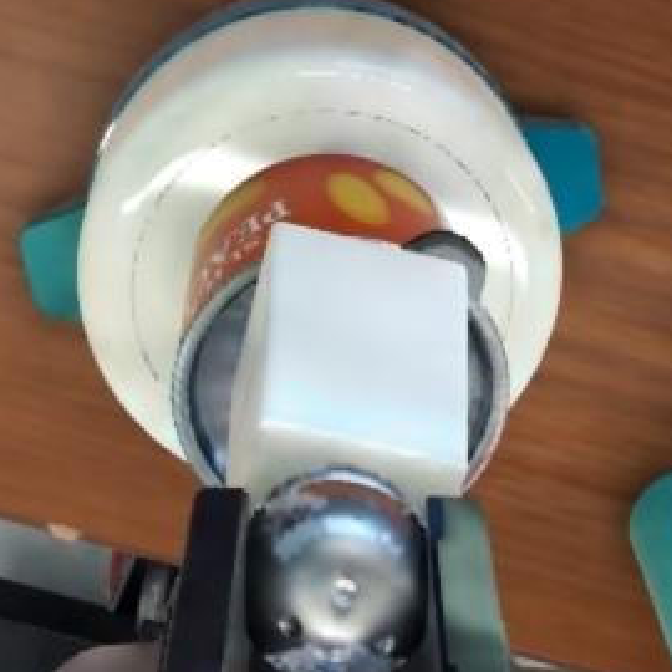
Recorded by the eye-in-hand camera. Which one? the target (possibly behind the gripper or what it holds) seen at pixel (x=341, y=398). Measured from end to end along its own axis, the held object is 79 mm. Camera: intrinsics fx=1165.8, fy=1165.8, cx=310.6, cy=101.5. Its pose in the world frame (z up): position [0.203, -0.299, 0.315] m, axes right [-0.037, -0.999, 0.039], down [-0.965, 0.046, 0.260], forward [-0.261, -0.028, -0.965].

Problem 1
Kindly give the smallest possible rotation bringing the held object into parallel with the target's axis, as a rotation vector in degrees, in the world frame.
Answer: [5, 1, 0]
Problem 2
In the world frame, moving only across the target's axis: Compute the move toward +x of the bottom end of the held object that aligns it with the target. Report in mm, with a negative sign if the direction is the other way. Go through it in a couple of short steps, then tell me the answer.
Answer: Move to the right ≈ -2.9 mm, along [0.10, -1.00, 0.00]
Move further from the camera ≈ 18.1 mm, along [-1.00, -0.10, 0.00]
x: -2.9 × 0.1 + 18.1 × -1.0 = -18.4 mm
=> -18.4
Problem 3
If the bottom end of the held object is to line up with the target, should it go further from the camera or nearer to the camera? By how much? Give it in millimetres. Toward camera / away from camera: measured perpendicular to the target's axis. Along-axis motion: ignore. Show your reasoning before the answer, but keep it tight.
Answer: Leading end at x=347, y=327, target at x=341, y=398
Gap along the axis ≈ 7.1 mm
Pushed straight in, it lands at x=344, y=309
Its miss has a component of 87.0 px nearer to the camera
Scale that way ≈ 4.82 px/mm
Offset = 87.0 / 4.82 = 18.0 mm
=> Further, 18.0 mm
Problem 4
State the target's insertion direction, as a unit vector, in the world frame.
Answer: [0.00, 0.00, -1.00]
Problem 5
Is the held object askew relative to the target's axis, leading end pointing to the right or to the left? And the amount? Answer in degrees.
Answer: Right, 5°
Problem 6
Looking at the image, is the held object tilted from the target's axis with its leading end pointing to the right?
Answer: Yes
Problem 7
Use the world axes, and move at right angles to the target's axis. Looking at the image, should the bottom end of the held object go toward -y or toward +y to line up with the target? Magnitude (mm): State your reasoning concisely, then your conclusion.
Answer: Move to the right ≈ -2.9 mm, along [0.10, -1.00, 0.00]
Move further from the camera ≈ 18.1 mm, along [-1.00, -0.10, 0.00]
y: -2.9 × -1.0 + 18.1 × -0.1 = 1.1 mm
=> +y, 1.1 mm
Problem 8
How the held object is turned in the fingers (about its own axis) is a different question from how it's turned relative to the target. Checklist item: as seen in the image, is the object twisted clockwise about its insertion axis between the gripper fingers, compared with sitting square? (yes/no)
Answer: Yes
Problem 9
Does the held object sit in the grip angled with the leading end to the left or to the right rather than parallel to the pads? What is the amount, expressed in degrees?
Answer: Right, 1°
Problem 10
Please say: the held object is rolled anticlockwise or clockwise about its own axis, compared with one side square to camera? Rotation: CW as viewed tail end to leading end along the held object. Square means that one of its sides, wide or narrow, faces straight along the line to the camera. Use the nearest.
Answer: Clockwise
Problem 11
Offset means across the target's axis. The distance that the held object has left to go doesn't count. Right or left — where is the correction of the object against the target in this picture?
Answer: Left
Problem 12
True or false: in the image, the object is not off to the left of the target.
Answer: True
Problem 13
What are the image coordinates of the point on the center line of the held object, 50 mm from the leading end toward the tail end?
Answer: x=340, y=491
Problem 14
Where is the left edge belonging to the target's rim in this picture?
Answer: x=190, y=419
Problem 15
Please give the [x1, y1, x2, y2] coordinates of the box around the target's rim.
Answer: [189, 257, 490, 530]
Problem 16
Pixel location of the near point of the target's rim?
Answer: x=321, y=258
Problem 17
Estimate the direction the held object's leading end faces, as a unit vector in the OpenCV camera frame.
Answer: [0.05, -0.27, 0.96]
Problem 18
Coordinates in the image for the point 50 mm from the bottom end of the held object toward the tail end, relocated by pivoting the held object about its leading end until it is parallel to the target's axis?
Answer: x=372, y=487
